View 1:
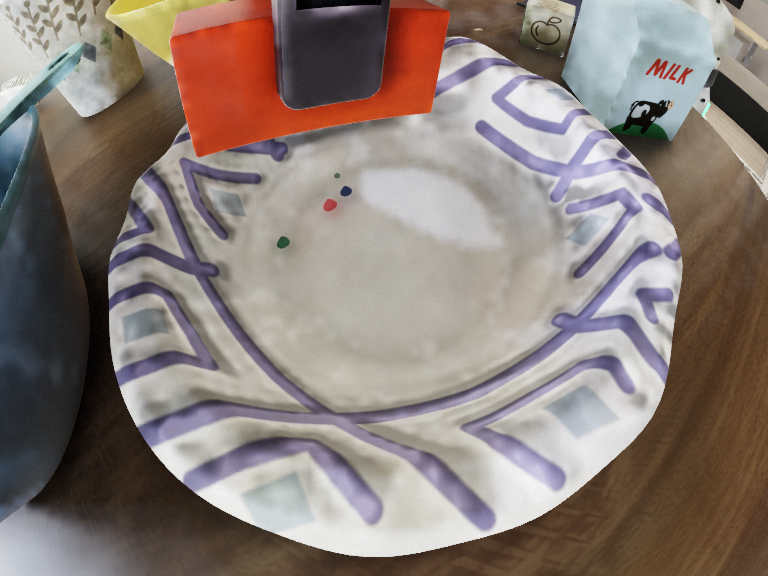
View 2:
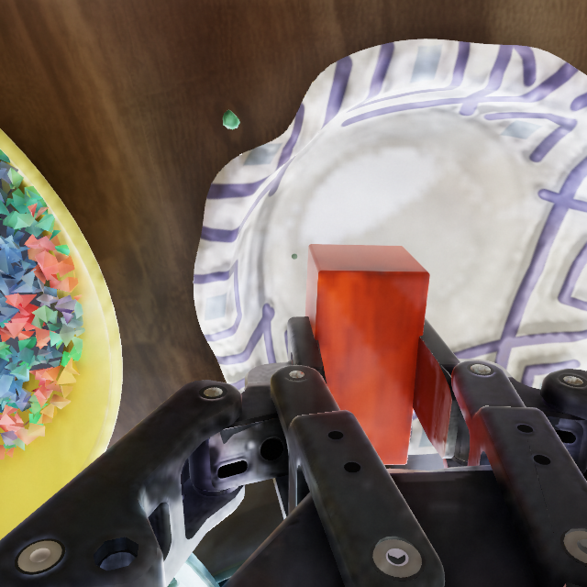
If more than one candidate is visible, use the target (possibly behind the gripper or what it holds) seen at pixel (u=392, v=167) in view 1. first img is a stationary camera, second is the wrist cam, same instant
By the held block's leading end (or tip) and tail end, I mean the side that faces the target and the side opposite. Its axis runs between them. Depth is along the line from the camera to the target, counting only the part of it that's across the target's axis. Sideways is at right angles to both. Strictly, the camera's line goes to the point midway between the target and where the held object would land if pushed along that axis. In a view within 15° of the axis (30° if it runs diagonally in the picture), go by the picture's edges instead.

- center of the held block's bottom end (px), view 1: [306, 104]
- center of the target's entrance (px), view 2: [422, 284]
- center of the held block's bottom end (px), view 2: [349, 334]
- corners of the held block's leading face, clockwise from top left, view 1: [193, 107], [385, 73], [432, 114], [196, 160]

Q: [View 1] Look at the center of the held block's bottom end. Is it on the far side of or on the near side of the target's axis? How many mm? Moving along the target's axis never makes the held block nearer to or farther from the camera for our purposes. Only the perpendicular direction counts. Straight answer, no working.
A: far side, 21 mm

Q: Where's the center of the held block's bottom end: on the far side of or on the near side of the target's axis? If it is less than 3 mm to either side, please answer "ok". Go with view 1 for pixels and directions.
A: far side
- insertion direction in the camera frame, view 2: [-0.14, -0.50, 0.86]
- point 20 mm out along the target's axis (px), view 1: [390, 98]
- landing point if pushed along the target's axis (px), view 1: [312, 128]

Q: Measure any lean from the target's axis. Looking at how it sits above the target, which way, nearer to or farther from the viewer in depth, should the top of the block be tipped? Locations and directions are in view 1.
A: Toward the viewer

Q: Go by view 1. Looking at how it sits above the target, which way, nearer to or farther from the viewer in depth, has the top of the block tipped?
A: Away from the viewer

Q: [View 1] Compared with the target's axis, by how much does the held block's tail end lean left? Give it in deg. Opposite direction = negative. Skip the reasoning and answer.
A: -9

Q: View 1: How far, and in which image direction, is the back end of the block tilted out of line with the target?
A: 9° to the right

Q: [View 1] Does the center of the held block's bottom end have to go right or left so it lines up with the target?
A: right

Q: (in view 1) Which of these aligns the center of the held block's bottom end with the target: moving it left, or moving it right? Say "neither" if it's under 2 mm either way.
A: right

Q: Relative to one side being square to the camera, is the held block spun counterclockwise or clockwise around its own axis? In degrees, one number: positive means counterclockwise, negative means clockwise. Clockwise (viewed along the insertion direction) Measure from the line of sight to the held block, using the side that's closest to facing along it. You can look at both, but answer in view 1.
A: 14
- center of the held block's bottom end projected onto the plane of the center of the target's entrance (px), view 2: [343, 319]
